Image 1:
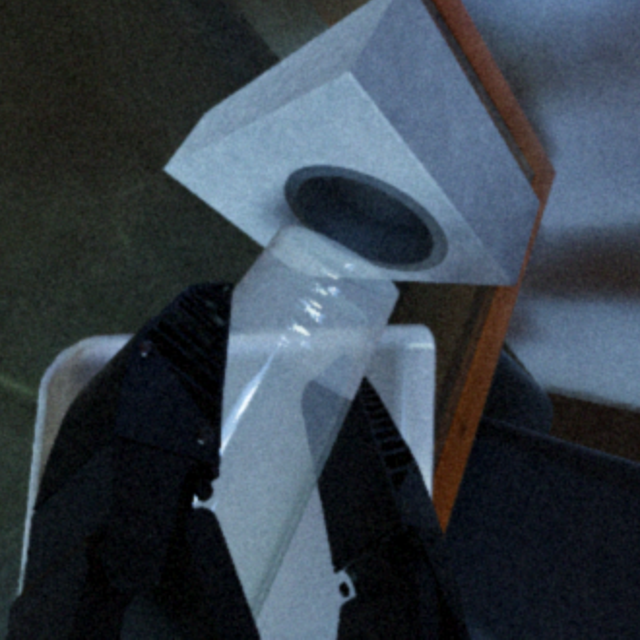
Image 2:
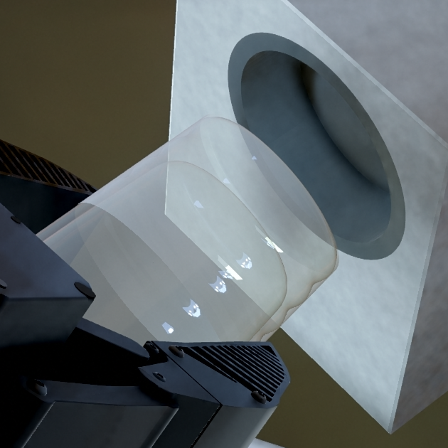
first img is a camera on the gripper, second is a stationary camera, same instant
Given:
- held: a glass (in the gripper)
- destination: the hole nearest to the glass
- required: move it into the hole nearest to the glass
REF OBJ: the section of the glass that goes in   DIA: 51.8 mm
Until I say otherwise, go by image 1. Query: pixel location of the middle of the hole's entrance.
(361, 225)

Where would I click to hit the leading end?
(339, 260)

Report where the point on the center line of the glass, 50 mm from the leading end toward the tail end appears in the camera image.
(266, 385)

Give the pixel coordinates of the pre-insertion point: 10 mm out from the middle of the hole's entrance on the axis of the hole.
(350, 247)

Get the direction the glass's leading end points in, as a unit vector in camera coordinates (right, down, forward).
[0.50, -0.84, 0.22]

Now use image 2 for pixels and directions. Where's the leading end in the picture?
(271, 191)

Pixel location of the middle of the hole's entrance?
(314, 148)

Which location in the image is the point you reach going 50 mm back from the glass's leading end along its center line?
(118, 322)

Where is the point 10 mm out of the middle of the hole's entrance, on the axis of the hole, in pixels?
(283, 168)

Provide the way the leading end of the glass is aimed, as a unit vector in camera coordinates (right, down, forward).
[0.72, -0.62, 0.31]

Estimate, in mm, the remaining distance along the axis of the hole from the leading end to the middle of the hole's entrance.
14.7 mm

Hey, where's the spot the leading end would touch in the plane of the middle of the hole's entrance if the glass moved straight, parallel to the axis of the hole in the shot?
(316, 161)

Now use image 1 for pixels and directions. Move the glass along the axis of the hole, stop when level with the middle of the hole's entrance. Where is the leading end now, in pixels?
(355, 228)

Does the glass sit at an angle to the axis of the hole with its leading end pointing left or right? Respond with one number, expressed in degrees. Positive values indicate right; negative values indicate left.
+4.4

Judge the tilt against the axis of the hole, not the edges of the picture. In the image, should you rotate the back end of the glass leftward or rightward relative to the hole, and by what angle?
Rightward, 4.4°

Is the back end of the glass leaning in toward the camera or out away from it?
away

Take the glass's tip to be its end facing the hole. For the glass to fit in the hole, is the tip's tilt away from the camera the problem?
No

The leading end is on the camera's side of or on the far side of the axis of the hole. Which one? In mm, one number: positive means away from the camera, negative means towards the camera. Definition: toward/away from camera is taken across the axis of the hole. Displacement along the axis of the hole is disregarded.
+4.1

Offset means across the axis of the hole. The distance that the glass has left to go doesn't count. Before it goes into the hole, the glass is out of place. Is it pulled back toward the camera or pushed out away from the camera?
Pushed out

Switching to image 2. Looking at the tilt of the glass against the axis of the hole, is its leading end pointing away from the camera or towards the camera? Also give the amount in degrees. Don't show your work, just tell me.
towards, 7.8°

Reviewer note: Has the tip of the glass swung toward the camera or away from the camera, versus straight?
The tip has swung 7.8° toward the camera.
